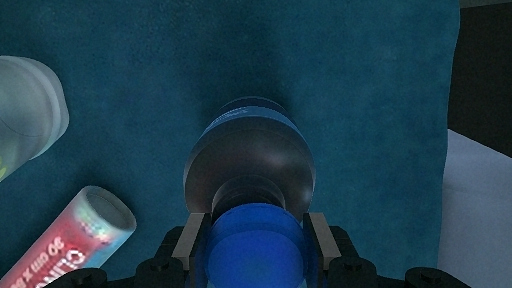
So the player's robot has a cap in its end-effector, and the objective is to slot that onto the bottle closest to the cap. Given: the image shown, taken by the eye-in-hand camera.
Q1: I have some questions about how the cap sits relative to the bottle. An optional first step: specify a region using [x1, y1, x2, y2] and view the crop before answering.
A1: [140, 118, 310, 288]
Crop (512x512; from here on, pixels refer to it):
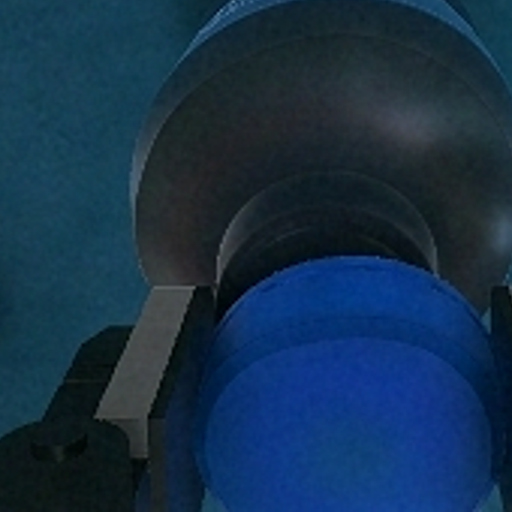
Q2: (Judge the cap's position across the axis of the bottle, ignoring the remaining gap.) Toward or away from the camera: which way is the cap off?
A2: Away from the camera
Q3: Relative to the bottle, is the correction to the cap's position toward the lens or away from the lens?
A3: Toward the lens
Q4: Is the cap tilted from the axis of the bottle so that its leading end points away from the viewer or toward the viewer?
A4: Toward
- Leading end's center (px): [351, 378]
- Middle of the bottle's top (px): [328, 320]
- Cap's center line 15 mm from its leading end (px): [352, 453]
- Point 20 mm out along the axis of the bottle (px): [329, 402]
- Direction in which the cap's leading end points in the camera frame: [-0.01, -0.31, 0.95]
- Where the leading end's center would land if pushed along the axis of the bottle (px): [350, 357]
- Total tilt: 4°
